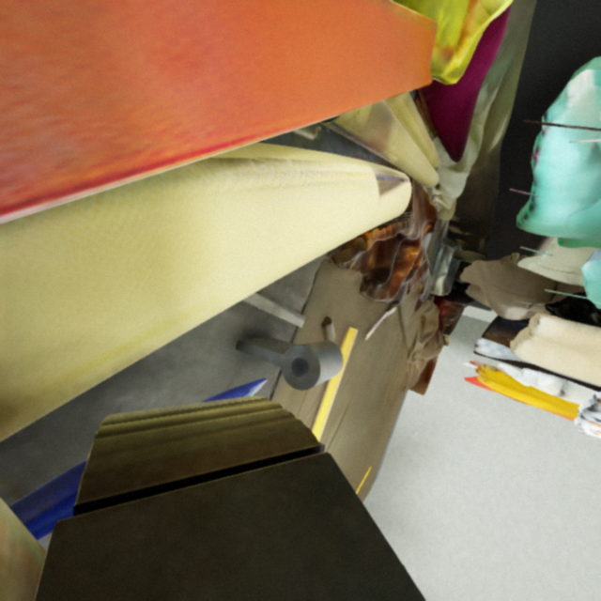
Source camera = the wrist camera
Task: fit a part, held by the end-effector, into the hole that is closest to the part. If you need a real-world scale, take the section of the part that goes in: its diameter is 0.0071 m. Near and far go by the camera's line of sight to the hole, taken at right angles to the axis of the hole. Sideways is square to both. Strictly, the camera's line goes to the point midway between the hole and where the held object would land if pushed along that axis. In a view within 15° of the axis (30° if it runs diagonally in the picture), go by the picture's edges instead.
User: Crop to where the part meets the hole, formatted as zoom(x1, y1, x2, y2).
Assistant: zoom(210, 310, 330, 430)
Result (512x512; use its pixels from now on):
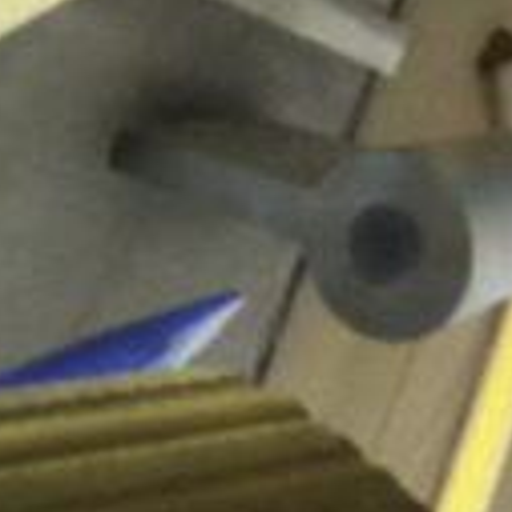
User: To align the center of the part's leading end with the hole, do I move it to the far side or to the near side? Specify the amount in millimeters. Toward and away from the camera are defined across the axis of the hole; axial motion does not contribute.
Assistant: 0 mm
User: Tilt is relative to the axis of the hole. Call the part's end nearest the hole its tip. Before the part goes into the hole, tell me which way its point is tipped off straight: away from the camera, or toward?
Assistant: Toward
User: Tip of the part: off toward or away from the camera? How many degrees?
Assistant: Toward, 8.5°
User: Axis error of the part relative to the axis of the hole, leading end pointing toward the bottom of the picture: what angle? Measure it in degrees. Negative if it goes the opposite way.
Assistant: -8.3
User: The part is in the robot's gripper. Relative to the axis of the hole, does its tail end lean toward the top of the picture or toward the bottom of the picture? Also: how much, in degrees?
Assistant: Down, 8.3°
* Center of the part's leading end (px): [238, 297]
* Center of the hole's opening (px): [385, 245]
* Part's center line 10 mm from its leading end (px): [159, 343]
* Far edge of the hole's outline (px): [349, 257]
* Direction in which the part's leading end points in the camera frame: [0.52, -0.14, 0.84]
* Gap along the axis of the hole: 27 mm
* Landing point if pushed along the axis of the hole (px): [384, 248]
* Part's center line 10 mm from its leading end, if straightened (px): [167, 321]
